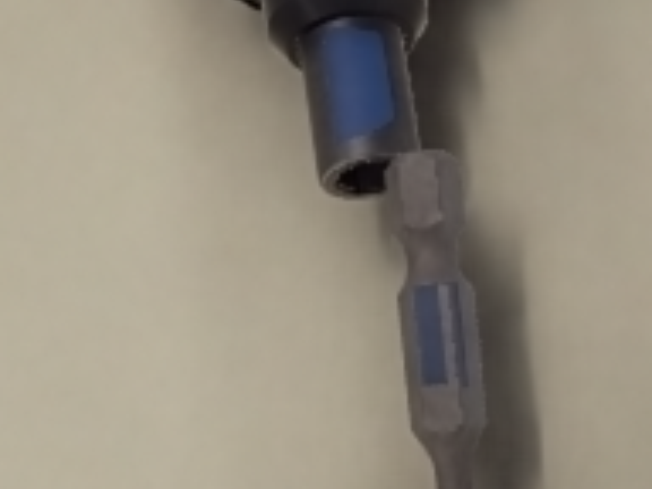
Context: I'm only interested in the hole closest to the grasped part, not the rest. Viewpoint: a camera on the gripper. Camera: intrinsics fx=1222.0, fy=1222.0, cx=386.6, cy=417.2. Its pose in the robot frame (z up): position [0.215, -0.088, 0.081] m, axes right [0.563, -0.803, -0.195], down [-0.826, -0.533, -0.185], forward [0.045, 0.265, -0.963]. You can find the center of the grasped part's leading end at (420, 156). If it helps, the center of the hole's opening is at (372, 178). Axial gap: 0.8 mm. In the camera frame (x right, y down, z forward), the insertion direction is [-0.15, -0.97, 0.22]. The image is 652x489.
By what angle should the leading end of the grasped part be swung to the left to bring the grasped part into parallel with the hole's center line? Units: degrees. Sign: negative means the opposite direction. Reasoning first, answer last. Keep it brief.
Leading end at (420, 156)
20 mm back along its center line: (442, 370)
If it were straight, that would be at (454, 361)
The difference has a component of 12.3 px to the left
At about 10.99 px/mm, that's 12.3 / 10.99 = 1.1 mm
Its back end leans asin(1.1 / 20) = 3° that way, so its leading end points to the right
Final answer: 3
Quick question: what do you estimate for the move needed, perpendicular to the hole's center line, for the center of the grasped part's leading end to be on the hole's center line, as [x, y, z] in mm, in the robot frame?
[-3.8, 4.0, -4.4]
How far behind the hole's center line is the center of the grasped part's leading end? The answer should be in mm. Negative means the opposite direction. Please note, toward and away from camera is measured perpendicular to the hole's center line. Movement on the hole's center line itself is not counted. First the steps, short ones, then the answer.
Leading end at (420, 156), hole at (372, 178)
Gap along the axis ≈ 0.8 mm
Pushed straight in, it lands at (419, 148)
Its miss has a component of 21.9 px toward the viewer
Scale that way ≈ 4.38 px/mm
Offset = 21.9 / 4.38 = 5.0 mm
Final answer: -5.0
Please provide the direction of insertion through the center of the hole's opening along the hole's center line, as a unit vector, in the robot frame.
[0.72, 0.69, 0.00]
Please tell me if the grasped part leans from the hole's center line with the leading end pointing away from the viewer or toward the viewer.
Toward
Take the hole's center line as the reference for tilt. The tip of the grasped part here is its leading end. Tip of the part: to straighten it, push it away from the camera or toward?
Away
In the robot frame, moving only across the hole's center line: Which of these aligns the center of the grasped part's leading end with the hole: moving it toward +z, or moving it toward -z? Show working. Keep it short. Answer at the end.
Move to the right ≈ -4.9 mm, along [0.68, -0.72, -0.13]
Move away from the viewer ≈ 5.0 mm, along [-0.09, 0.09, -0.99]
z: -4.9 × -0.13 + 5.0 × -0.99 = -4.3 mm
Final answer: -z
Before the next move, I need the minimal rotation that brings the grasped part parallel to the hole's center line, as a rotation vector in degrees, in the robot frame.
[-7, 8, 5]
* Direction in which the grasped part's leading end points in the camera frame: [-0.10, -0.99, 0.02]
